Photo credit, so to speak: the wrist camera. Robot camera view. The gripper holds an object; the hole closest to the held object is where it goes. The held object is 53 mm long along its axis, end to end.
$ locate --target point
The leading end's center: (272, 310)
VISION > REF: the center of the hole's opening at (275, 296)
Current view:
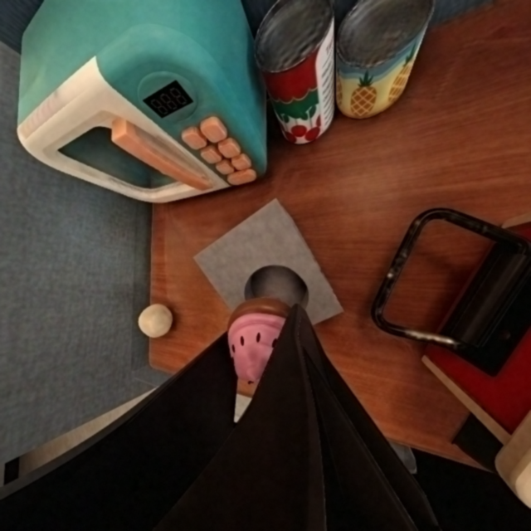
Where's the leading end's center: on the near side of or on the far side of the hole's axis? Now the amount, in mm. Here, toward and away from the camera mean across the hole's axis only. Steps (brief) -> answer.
Leading end at (272, 310), hole at (275, 296)
Gap along the axis ≈ 13.5 mm
Pushed straight in, it lands at (274, 302)
Its miss has a component of 6.3 px to the far side
Scale that way ≈ 1.08 px/mm
Offset = 6.3 / 1.08 = 5.8 mm
So: 5.8 mm to the far side

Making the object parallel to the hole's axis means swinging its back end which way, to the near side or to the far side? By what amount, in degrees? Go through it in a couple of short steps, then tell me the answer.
If it were straight, the object would be seen about 30° from end-on
It's seen about 39° from end-on
Its back end leans 39 - 30 = 9° to the far side, so its leading end points to the near side
So: 9 degrees to the near side

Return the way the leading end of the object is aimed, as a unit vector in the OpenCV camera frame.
[0.18, -0.39, 0.90]

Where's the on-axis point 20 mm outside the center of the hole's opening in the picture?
(272, 308)

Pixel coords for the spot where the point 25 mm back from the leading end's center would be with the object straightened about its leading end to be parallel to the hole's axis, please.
(267, 330)
